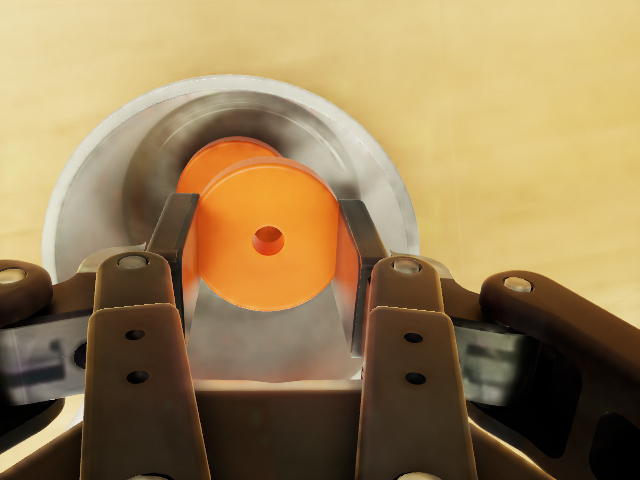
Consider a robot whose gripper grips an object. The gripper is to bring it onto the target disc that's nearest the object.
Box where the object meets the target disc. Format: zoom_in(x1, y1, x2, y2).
zoom_in(130, 0, 470, 340)
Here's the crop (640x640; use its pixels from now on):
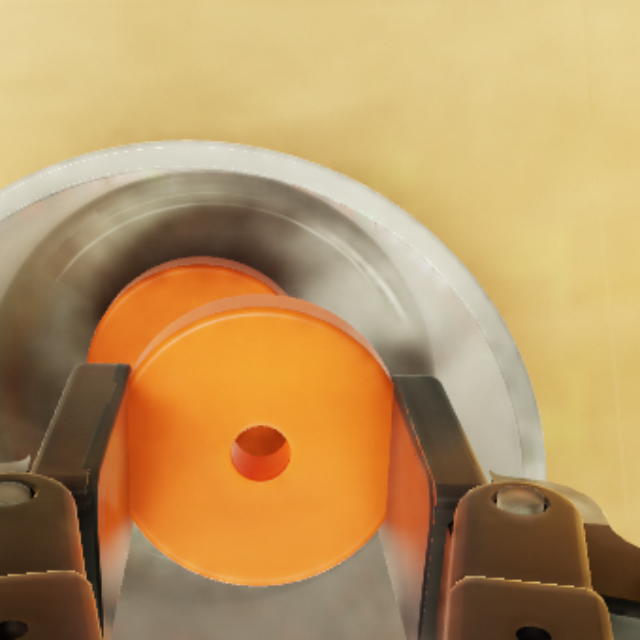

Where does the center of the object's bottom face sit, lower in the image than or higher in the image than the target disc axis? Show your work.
Leading end at (260, 429), target disc at (202, 381)
Gap along the axis ≈ 33.0 mm
Pushed straight on, it lands at (261, 369)
Its miss has a component of 10.6 px toward the top of the picture
Scale that way ≈ 6.14 px/mm
Offset = 10.6 / 6.14 = 1.7 mm
=> Higher
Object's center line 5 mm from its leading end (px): (260, 441)
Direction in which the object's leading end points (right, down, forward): [-0.08, -0.31, 0.95]
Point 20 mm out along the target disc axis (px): (195, 416)
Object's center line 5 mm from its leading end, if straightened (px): (260, 441)
